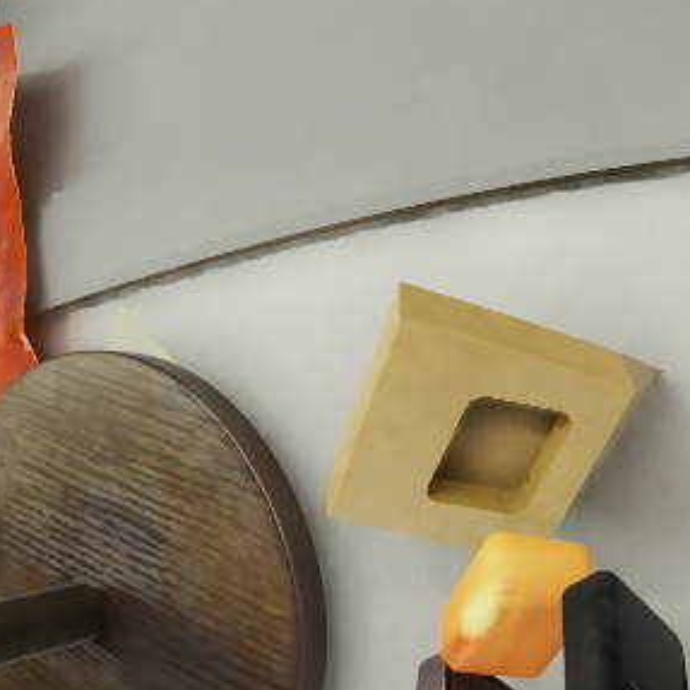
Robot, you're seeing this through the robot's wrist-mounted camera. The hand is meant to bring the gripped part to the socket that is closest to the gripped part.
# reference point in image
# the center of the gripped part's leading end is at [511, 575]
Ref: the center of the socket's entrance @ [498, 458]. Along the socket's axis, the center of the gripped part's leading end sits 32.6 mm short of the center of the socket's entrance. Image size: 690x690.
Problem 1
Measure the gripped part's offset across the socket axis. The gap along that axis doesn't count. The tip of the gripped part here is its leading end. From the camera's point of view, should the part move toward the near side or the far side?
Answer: Toward the far side.

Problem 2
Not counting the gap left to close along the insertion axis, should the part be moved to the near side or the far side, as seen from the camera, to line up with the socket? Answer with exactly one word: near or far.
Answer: far

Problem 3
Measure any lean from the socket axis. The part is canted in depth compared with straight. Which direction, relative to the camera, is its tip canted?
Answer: Toward the camera

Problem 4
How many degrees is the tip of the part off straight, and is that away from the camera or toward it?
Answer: 5°, toward the camera

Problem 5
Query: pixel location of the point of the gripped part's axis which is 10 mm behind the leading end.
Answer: [517, 628]

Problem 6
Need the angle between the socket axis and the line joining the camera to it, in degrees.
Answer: 37

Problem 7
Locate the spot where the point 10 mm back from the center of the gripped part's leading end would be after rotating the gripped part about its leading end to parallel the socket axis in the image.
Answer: [517, 624]

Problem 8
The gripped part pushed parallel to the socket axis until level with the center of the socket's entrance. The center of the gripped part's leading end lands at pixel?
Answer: [494, 448]

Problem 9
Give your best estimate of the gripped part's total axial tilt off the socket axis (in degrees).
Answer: 5
